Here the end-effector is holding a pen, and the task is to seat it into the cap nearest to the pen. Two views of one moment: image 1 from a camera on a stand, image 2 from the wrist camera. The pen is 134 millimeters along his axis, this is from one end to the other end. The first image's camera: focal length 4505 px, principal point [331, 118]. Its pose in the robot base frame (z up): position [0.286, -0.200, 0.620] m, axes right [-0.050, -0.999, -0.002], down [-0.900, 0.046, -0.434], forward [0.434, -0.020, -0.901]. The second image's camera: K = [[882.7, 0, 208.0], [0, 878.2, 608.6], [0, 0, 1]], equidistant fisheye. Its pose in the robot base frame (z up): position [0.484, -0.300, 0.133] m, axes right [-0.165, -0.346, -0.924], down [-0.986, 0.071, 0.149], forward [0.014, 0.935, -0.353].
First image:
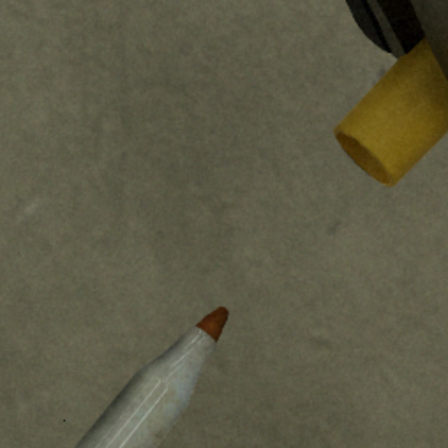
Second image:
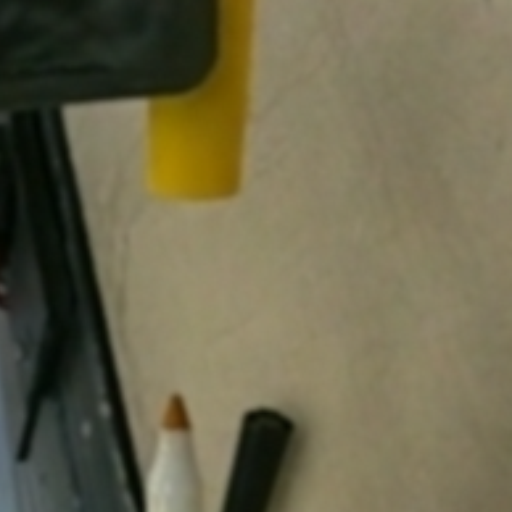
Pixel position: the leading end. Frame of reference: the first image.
[226, 308]

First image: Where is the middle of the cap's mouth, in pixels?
[363, 158]

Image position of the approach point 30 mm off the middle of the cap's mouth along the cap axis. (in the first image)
[204, 323]

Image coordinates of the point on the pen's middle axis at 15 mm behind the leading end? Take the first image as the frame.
[154, 399]

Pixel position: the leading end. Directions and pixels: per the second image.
[176, 393]

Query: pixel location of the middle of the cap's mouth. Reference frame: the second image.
[194, 188]

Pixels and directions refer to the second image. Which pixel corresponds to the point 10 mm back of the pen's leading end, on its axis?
[176, 461]

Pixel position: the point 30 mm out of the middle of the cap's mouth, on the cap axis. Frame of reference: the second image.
[189, 404]

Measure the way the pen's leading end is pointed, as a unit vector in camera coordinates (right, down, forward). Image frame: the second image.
[0.02, -0.79, -0.61]

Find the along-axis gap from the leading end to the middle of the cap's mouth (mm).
27

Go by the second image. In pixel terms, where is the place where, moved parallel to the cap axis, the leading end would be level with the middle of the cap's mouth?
[179, 192]

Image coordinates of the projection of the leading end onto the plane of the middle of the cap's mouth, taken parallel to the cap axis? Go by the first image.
[369, 158]

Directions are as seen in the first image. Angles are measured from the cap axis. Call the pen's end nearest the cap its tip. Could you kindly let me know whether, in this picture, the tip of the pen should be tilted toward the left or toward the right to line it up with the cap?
The tip should be tilted toward the right.

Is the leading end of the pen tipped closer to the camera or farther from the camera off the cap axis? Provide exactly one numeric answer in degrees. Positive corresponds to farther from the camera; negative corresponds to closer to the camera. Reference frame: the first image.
3

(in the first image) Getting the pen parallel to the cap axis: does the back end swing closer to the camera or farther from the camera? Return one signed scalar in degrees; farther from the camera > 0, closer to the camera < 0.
3

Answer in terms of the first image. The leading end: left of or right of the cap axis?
Right

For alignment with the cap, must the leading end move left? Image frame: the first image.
Yes

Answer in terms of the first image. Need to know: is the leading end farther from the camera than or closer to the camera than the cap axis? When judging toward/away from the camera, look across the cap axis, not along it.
Closer

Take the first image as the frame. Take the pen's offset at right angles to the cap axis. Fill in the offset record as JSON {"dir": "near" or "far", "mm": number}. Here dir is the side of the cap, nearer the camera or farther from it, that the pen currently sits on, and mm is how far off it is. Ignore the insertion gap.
{"dir": "near", "mm": 3}
